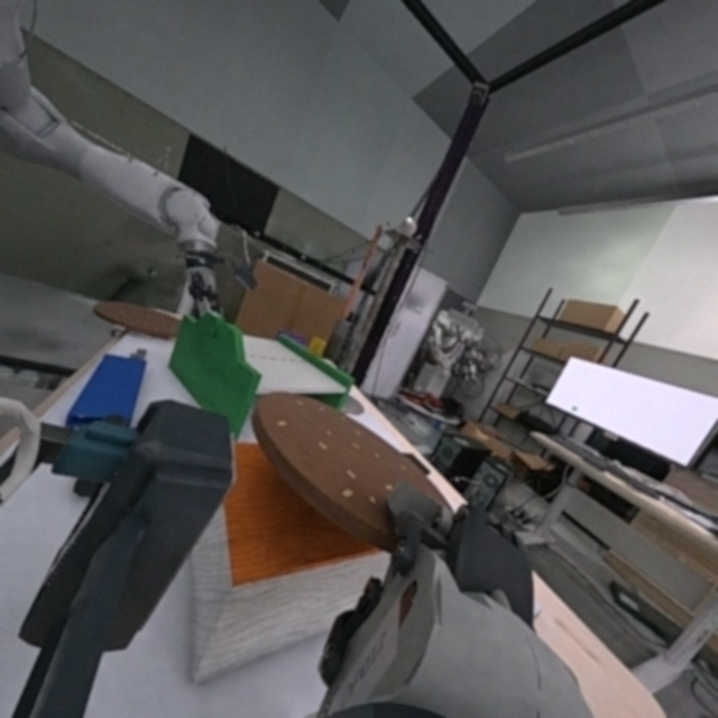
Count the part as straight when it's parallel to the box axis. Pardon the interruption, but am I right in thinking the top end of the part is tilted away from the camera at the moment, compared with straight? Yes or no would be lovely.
Yes
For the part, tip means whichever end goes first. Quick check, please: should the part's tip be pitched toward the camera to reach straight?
No
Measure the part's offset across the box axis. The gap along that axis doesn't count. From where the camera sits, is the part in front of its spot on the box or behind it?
in front
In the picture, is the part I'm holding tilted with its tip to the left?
Yes
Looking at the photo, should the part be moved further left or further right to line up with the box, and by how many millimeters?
Further right, 6.8 mm
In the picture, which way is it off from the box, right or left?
left
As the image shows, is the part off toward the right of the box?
No
